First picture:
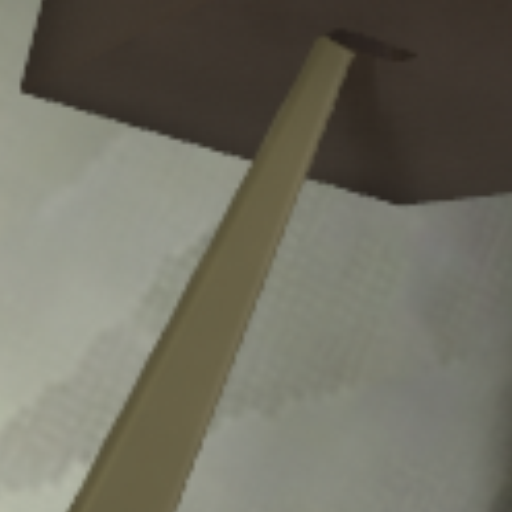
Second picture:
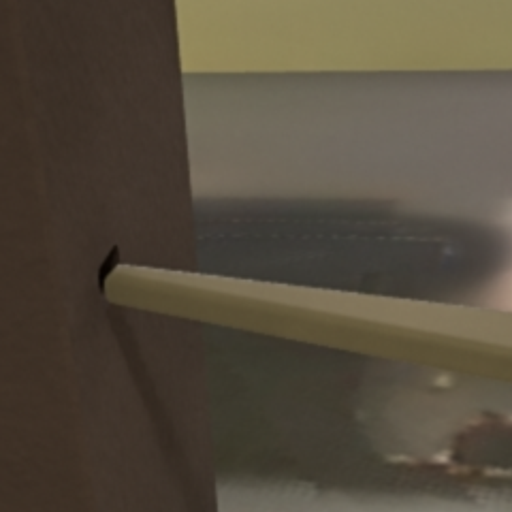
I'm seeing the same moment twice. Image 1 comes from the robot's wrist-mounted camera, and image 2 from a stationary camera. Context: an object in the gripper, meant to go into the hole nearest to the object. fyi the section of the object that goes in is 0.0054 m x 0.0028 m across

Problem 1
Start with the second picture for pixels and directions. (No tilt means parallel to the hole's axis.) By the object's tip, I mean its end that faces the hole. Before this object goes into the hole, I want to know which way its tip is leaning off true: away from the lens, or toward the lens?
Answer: Away from the lens
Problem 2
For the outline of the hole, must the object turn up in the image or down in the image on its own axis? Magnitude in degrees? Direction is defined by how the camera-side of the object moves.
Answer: 4.9° up
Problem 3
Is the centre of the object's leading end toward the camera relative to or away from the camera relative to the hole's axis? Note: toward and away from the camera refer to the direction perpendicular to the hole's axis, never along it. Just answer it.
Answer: toward
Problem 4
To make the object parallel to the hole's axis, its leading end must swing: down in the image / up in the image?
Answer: down
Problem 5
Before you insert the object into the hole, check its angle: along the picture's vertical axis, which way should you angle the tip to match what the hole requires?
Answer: Down
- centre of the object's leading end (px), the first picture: x=335, y=45
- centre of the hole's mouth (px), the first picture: x=369, y=45
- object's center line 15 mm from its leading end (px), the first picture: x=244, y=245
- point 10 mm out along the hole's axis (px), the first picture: x=337, y=185
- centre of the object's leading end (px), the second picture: x=111, y=283
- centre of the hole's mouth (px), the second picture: x=110, y=277
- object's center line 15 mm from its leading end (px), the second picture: x=292, y=312
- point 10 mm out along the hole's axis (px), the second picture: x=231, y=278
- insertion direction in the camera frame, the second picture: [-0.98, -0.05, 0.19]
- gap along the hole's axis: 1 mm
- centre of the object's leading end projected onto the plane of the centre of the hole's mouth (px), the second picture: x=100, y=283
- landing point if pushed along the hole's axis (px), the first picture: x=338, y=32
